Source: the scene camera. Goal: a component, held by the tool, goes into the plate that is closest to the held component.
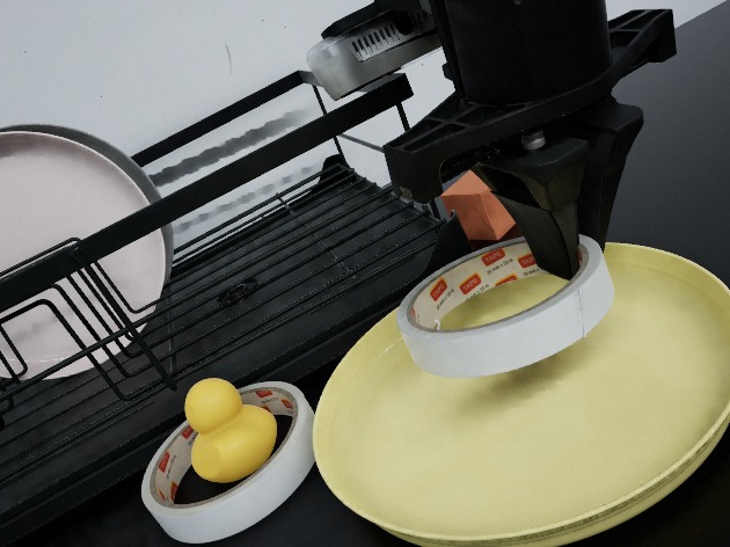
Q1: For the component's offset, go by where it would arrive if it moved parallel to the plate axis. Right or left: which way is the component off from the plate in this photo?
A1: It's off to the right.
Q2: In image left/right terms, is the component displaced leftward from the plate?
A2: No
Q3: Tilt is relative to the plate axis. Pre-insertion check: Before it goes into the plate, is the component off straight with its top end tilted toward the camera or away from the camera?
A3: Its top end is tilted 6° away from the camera.
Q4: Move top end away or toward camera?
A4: toward
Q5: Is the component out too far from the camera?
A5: Yes
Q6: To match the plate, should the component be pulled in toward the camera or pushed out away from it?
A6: Pulled in
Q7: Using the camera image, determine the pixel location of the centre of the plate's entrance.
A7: [505, 358]
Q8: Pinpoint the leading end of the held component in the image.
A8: [509, 317]
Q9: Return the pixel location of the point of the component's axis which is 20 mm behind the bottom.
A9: [493, 278]
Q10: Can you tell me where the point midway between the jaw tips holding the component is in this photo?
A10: [567, 265]
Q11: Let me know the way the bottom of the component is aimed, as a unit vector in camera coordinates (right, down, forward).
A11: [0.40, 0.87, 0.29]
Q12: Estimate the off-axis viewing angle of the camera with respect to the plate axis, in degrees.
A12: 55°
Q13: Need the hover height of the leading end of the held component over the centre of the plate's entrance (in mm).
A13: 10.3 mm
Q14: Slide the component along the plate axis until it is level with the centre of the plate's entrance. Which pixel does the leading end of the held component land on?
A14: [516, 336]
